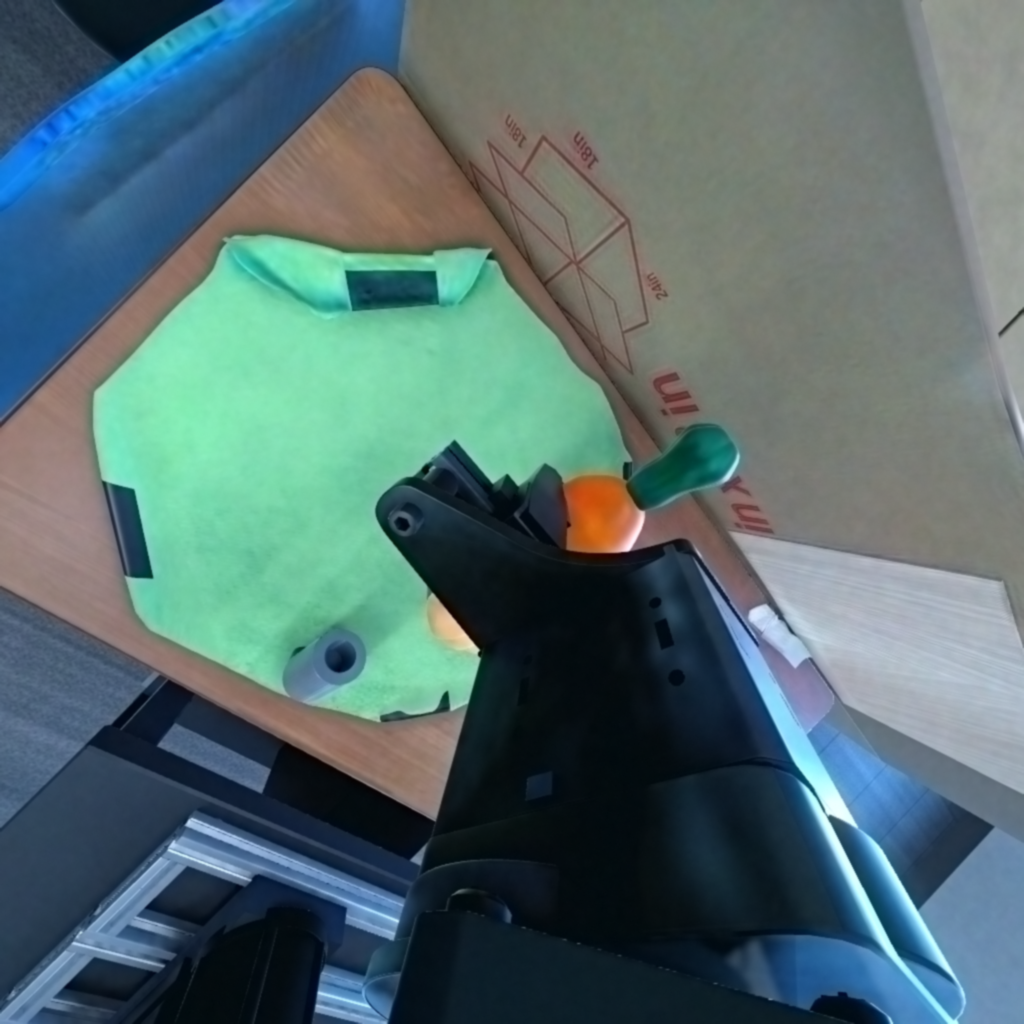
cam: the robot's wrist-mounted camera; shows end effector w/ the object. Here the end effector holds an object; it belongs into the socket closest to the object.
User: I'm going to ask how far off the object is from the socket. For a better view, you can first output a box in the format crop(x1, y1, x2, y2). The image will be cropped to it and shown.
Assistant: crop(280, 560, 500, 780)
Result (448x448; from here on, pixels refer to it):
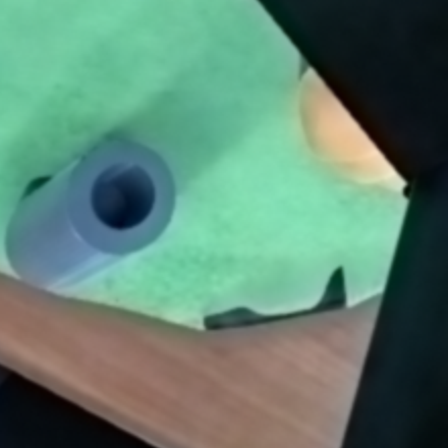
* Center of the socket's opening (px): [123, 195]
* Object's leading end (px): [330, 85]
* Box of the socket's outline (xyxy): [90, 162, 155, 229]
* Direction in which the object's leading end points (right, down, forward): [-0.71, 0.49, 0.51]
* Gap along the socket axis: 97 mm
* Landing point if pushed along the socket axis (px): [120, 210]
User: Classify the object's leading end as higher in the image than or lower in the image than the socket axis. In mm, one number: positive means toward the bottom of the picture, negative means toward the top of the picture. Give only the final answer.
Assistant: 3
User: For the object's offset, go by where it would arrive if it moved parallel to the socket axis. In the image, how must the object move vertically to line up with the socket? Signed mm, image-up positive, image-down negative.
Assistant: +3 mm
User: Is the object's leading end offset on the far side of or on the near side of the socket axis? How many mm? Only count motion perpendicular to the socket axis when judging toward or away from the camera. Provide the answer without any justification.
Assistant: 3 mm to the near side
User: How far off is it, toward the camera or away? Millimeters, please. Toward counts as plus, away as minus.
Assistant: +3 mm
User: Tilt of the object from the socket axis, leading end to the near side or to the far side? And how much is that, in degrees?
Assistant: 1° to the near side
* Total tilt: 1°
